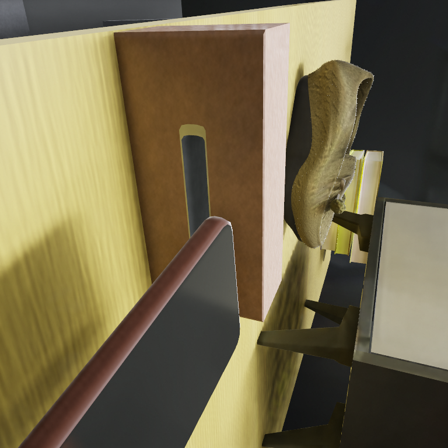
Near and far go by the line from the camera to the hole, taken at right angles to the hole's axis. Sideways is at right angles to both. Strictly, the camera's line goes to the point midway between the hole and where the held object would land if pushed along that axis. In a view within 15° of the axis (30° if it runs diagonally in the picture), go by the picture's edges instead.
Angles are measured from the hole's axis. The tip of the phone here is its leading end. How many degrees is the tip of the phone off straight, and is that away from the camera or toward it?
8°, toward the camera

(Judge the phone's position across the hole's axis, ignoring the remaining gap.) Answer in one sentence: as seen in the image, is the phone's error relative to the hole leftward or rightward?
Its error is rightward.
